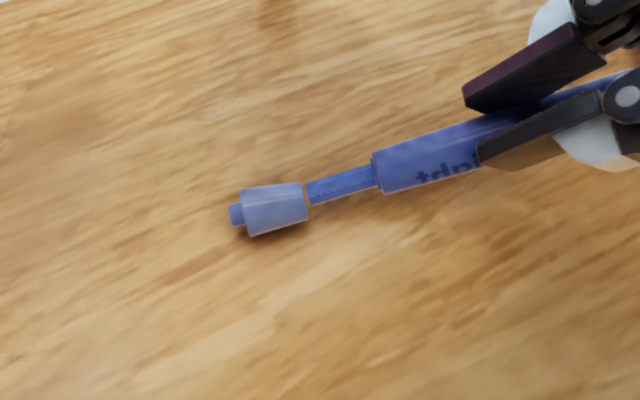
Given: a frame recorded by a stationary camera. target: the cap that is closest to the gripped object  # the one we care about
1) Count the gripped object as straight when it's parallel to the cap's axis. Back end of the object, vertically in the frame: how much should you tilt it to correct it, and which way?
5°, down
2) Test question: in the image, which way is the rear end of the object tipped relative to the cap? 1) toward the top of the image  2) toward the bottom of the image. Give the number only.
1
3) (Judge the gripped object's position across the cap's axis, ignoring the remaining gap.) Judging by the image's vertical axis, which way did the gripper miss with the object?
Up
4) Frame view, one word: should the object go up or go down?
down
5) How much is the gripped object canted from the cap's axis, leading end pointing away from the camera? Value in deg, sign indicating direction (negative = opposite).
10
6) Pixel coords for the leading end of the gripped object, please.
(309, 194)
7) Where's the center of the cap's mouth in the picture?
(304, 200)
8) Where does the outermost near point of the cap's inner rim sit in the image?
(304, 200)
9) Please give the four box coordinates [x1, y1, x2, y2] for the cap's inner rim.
[300, 183, 307, 217]
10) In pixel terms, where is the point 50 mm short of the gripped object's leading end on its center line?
(440, 154)
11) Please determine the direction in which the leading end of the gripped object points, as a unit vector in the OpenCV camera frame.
[-0.95, 0.29, 0.11]
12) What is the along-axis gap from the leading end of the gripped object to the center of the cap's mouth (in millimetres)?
2.1 mm
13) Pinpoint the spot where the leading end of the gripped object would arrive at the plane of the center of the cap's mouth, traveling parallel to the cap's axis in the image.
(303, 195)
